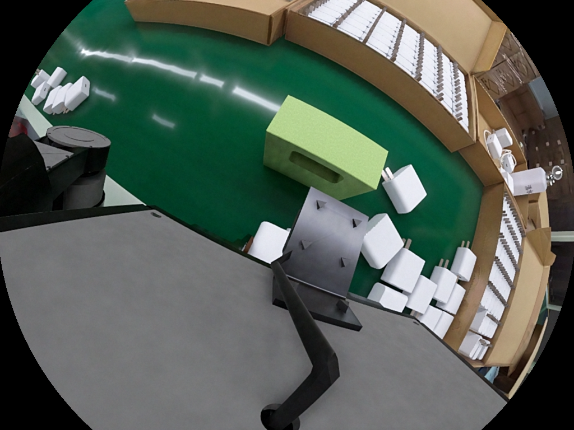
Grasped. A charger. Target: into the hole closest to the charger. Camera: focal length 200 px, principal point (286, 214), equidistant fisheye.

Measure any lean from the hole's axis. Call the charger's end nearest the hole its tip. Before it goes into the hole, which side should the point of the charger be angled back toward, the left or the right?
It should be angled back toward the right.
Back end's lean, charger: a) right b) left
a
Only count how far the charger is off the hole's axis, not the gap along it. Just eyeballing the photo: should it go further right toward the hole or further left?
It should go further left.
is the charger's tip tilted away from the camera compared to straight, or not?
yes
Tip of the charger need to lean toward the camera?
Yes
